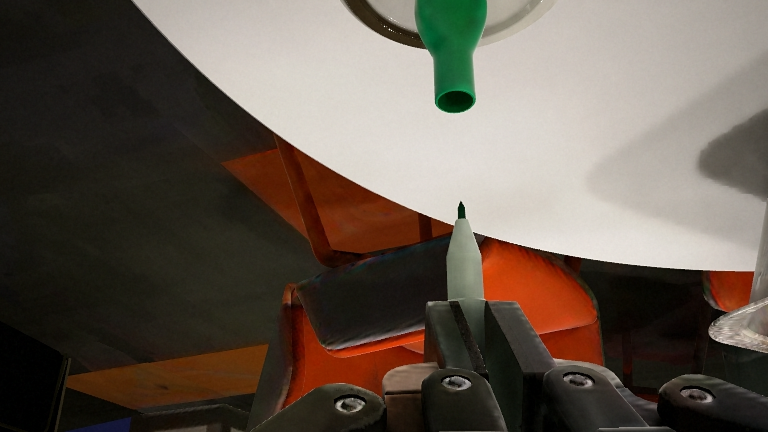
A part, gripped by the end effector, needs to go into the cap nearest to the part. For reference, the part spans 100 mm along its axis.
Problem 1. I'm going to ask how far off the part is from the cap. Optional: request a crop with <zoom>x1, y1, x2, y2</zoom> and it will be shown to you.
<zoom>300, 10, 630, 340</zoom>
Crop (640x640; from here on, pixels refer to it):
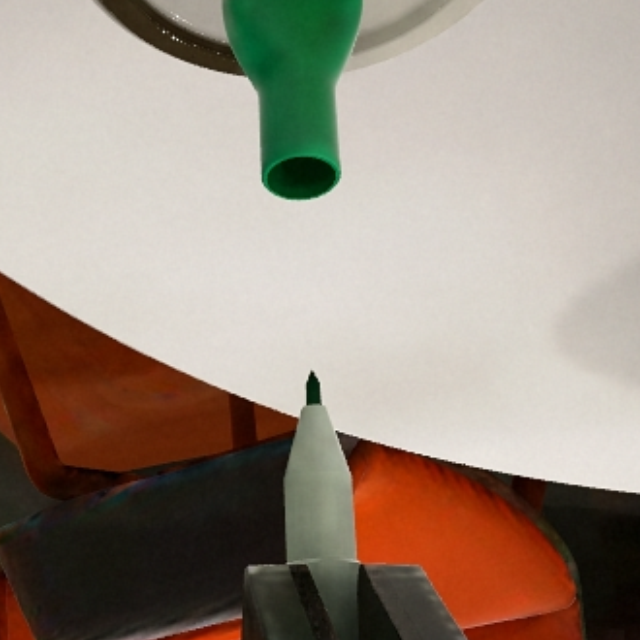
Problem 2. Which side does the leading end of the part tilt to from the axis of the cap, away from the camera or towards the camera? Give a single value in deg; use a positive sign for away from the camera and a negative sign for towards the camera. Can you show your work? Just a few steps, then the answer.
If it were straight, the part would be seen about 60° from end-on
It's seen about 75° from end-on
Its rear end leans 75 - 60 = 15° away from the camera, so its leading end points towards the camera
Final answer: -15
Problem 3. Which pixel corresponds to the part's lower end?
x=311, y=368
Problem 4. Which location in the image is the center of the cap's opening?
x=301, y=178
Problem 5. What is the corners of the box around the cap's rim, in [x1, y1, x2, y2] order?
[266, 156, 335, 198]
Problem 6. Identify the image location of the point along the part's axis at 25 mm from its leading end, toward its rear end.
x=322, y=567
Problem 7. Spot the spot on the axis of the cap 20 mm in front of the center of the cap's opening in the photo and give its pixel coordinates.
x=307, y=303
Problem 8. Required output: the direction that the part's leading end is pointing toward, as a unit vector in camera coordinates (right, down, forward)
[-0.02, -0.97, 0.25]
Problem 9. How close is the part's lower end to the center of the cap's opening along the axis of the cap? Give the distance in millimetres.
29.7 mm
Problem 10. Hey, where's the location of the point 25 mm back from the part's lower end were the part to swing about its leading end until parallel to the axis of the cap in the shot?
x=321, y=553
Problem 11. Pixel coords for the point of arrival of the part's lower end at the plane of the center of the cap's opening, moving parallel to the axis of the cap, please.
x=301, y=177
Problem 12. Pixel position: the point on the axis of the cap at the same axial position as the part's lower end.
x=311, y=368
